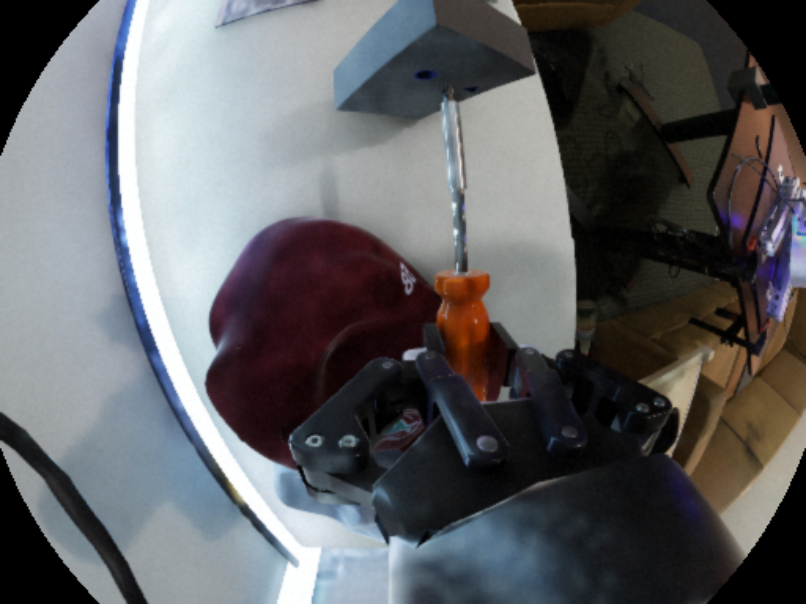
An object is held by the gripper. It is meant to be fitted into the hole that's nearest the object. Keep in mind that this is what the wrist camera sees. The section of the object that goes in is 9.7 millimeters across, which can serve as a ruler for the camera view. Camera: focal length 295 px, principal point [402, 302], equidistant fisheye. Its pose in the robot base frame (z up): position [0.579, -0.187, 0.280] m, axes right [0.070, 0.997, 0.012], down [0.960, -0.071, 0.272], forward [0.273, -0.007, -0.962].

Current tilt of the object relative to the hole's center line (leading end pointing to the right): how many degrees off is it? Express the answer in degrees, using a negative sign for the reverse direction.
0
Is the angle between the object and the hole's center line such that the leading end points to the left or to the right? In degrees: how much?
0°
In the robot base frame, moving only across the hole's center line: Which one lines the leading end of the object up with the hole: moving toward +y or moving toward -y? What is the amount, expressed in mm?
-y, 10 mm
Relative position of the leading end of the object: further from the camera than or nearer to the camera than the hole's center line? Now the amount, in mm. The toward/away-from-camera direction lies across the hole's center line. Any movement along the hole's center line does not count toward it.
nearer, 1 mm
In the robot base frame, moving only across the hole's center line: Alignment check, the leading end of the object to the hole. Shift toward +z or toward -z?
-z
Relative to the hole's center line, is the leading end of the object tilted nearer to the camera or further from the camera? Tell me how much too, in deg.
0°
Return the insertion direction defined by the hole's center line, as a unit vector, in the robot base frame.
[-1.00, 0.00, 0.00]
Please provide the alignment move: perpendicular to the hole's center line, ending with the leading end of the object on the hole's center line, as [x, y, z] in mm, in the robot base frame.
[0.0, -10.4, -3.2]
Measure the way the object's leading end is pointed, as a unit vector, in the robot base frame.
[-1.00, 0.00, 0.00]
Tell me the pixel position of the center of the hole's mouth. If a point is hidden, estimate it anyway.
[425, 75]
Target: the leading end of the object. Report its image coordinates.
[447, 83]
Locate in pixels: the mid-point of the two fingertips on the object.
[461, 337]
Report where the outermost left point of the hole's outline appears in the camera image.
[416, 75]
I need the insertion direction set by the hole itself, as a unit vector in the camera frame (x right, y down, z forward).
[-0.07, -0.96, -0.27]
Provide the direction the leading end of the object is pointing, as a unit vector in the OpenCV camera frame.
[-0.08, -0.96, -0.28]
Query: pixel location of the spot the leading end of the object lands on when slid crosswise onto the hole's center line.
[426, 86]
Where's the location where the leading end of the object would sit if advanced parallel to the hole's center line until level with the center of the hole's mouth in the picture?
[445, 72]
